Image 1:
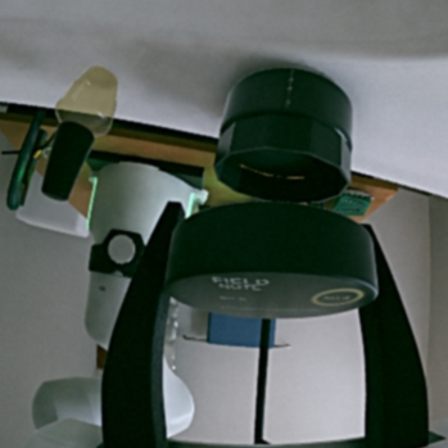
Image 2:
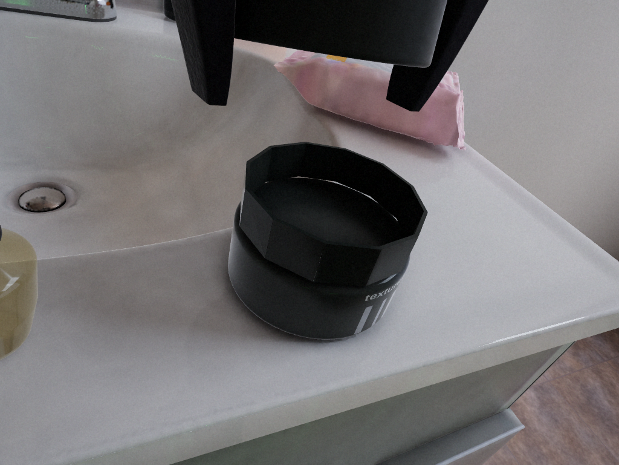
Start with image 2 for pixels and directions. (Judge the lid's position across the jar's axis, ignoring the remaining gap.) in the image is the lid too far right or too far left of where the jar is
too far left
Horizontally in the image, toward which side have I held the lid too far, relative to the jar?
The left.
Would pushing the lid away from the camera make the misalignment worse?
Yes
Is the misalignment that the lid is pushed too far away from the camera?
Yes
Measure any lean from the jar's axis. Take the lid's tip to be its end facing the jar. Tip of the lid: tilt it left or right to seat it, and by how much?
Left by 6°
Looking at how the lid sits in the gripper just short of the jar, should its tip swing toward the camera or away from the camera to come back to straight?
Its tip should swing 11° away from the camera.
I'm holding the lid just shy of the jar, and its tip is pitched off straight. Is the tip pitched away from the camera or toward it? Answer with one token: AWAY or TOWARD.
TOWARD
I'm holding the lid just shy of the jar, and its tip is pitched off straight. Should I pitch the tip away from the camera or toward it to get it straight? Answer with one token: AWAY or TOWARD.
AWAY
